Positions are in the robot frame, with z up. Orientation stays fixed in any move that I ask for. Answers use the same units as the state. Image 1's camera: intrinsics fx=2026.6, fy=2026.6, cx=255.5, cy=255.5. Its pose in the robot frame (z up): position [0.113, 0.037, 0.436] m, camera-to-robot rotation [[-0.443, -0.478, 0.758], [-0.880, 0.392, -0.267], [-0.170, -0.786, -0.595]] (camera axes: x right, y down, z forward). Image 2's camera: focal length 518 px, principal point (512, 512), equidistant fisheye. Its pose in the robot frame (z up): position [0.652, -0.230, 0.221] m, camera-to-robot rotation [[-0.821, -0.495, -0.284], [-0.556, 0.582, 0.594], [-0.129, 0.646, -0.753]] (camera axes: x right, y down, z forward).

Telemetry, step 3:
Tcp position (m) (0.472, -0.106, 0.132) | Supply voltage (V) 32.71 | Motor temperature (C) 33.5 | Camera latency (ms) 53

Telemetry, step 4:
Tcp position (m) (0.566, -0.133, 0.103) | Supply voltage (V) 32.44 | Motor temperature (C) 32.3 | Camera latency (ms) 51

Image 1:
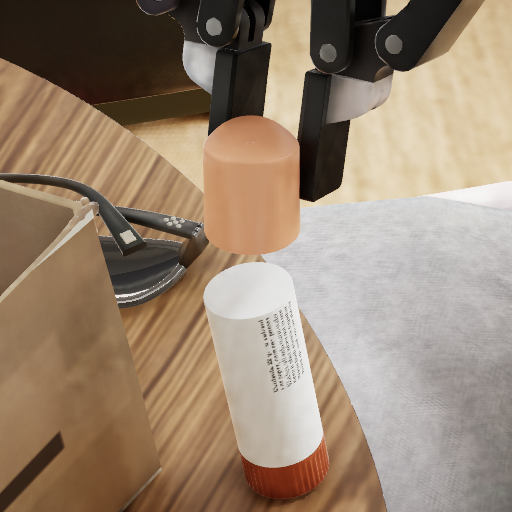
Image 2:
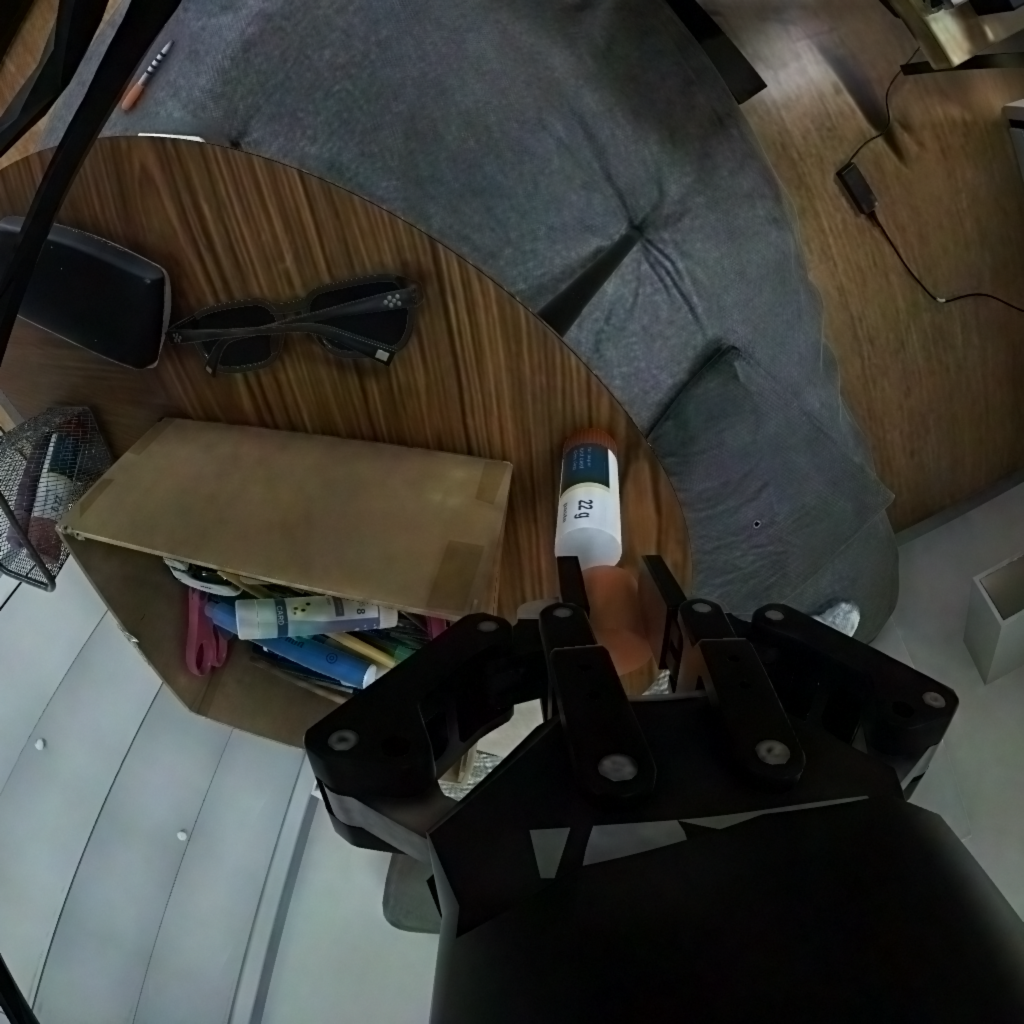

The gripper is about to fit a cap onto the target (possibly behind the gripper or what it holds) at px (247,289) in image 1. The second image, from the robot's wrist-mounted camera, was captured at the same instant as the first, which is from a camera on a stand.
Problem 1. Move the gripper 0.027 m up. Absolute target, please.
(0.566, -0.133, 0.130)
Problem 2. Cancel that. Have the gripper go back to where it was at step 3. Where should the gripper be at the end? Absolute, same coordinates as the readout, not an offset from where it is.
(0.472, -0.106, 0.132)
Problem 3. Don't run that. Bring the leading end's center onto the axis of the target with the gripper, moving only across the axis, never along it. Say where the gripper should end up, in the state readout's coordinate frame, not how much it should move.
(0.569, -0.129, 0.103)
